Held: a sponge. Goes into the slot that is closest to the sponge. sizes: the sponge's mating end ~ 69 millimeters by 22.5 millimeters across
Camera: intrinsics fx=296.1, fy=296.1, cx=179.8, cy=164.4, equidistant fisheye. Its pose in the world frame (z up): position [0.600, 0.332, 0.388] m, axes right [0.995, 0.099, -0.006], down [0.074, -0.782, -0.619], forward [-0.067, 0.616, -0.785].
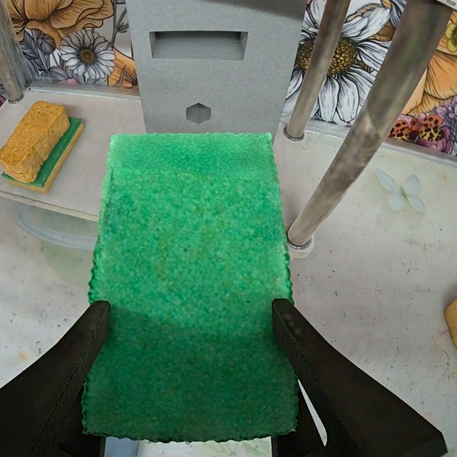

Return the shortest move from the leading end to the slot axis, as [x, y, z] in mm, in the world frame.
[4.8, 0.3, -8.3]
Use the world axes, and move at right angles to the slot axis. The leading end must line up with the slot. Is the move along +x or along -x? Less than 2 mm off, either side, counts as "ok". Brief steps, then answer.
Move right ≈ 4.5 mm, along [1.00, 0.06, 0.03]
Move to the far side ≈ 8.5 mm, along [0.03, 0.00, -1.00]
x: 4.5 × 1.0 + 8.5 × 0.03 = 4.8 mm
Answer: +x
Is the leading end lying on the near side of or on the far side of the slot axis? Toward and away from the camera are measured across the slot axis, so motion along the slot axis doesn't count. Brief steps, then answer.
Leading end at (190, 146), slot at (198, 45)
Gap along the axis ≈ 108.3 mm
Pushed straight in, it lands at (192, 35)
Its miss has a component of 10.0 px to the near side
Scale that way ≈ 1.18 px/mm
Offset = 10.0 / 1.18 = 8.5 mm
Answer: Near side
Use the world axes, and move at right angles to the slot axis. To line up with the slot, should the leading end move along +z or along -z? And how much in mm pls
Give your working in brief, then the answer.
Move right ≈ 4.5 mm, along [1.00, 0.06, 0.03]
Move to the far side ≈ 8.5 mm, along [0.03, 0.00, -1.00]
z: 4.5 × 0.03 + 8.5 × -1.0 = -8.4 mm
Answer: -z, 8.4 mm
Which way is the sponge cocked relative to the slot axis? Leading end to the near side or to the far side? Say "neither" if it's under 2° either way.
Near side
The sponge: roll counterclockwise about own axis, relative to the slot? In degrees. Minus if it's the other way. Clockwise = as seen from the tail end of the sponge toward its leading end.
0
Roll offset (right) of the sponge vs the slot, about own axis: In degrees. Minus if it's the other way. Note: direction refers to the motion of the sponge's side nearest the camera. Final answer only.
0
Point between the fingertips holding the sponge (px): (190, 304)
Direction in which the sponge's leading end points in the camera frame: [0.02, -0.85, 0.53]
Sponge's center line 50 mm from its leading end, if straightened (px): (187, 252)
